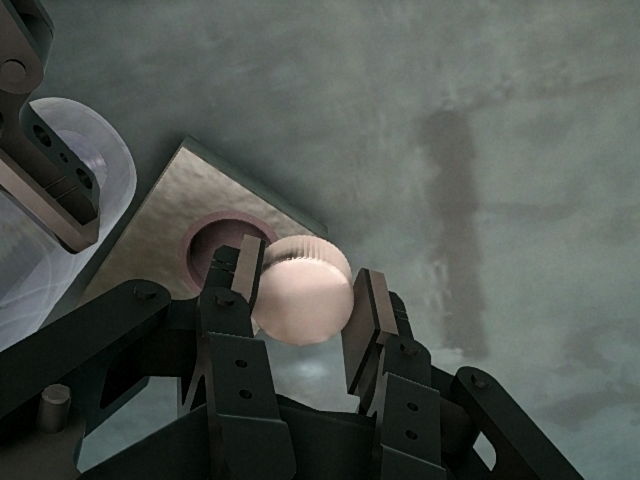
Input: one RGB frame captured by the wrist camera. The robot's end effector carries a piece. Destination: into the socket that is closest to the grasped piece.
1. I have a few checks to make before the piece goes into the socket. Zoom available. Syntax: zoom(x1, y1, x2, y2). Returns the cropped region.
zoom(100, 0, 490, 390)
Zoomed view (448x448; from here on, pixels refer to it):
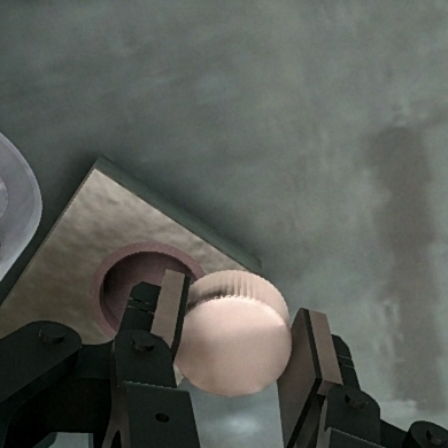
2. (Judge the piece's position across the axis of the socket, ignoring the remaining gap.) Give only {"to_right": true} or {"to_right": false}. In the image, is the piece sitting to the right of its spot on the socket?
{"to_right": true}
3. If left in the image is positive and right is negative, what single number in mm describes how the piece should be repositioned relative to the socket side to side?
+25.9 mm
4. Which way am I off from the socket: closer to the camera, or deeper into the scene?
Closer to the camera.
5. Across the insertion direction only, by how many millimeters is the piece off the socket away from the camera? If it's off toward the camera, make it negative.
-21.2 mm
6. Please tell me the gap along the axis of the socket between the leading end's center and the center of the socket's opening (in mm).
52.7
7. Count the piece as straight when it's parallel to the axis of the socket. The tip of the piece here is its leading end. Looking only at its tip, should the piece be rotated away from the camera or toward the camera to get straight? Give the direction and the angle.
Away from the camera, 5°
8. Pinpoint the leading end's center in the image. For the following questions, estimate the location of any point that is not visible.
(232, 318)
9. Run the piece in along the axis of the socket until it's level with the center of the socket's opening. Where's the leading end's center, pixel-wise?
(232, 253)
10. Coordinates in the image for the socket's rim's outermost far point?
(145, 345)
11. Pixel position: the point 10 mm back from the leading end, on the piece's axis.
(231, 337)
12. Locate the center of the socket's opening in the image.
(151, 299)
